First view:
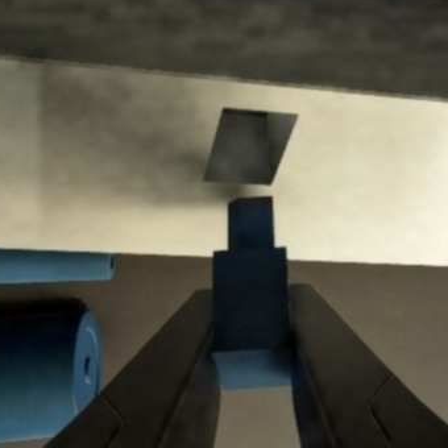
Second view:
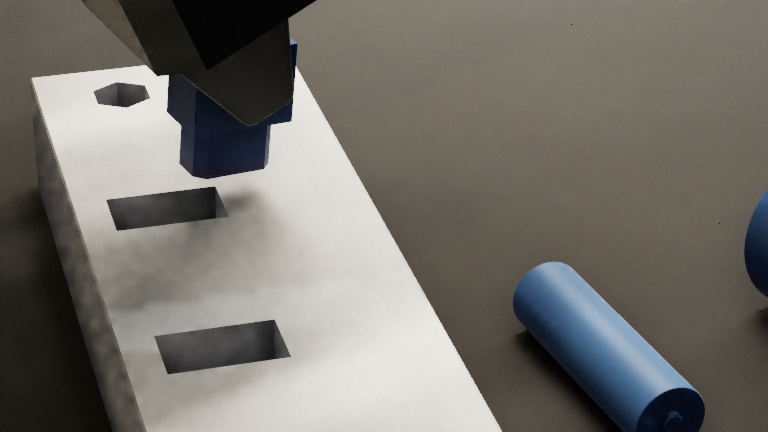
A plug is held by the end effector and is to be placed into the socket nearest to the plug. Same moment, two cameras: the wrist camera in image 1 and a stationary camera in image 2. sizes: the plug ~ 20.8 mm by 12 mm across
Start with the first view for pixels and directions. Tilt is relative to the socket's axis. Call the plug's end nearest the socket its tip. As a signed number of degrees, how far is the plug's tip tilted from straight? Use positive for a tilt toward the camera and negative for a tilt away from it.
+5°

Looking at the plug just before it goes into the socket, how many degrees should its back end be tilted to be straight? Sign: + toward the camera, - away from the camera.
+5°

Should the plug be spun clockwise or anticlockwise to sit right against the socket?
clockwise

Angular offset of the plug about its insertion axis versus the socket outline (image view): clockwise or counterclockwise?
counterclockwise

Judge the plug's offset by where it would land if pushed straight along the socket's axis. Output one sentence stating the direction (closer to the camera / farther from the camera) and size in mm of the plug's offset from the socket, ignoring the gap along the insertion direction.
The plug is 12.8 mm farther from the camera.
